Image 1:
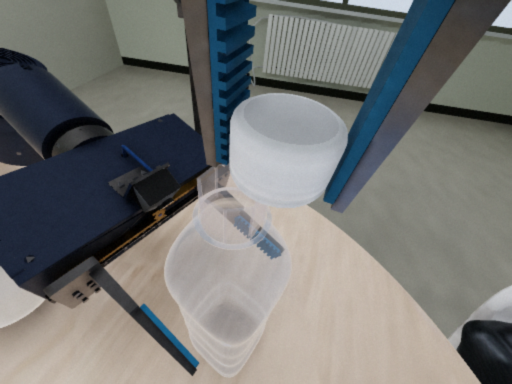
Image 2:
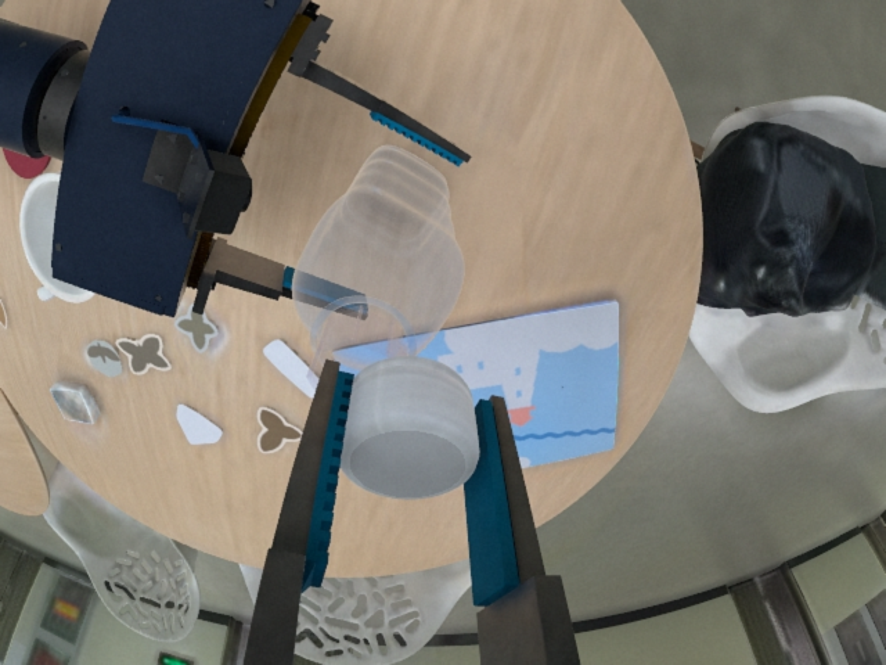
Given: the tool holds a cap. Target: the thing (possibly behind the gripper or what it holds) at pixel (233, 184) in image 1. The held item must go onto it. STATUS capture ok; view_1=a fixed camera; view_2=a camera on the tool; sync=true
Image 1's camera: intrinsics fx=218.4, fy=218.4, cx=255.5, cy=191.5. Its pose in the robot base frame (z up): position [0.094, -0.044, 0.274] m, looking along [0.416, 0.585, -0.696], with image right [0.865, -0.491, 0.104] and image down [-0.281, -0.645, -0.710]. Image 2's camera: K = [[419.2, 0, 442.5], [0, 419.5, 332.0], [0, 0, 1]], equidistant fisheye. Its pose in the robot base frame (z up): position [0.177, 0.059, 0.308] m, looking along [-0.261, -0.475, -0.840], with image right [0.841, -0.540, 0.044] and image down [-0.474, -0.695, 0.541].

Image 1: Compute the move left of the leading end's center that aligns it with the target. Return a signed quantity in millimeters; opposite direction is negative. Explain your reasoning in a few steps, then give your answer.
Leading end at (277, 174), target at (233, 184)
Gap along the axis ≈ 7.6 mm
Pushed straight on, it lands at (273, 190)
Its miss has a component of 40.8 px right
Scale that way ≈ 2.71 px/mm
Offset = 40.8 / 2.71 = 15.1 mm
Final answer: +15.1
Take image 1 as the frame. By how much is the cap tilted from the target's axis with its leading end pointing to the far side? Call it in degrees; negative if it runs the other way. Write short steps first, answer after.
If it were straight, the cap would be seen about 51° from end-on
It's seen about 48° from end-on
Its tail end leans 51 - 48 = 3° to the near side, so its leading end points to the far side
Final answer: +3
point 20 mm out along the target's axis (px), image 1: (235, 136)
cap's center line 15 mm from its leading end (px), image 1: (286, 137)
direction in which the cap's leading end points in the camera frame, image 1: [-0.10, 0.67, 0.74]
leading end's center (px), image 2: (408, 399)
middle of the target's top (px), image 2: (355, 380)
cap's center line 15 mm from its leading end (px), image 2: (407, 444)
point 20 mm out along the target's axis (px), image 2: (345, 433)
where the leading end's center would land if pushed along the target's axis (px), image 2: (409, 380)
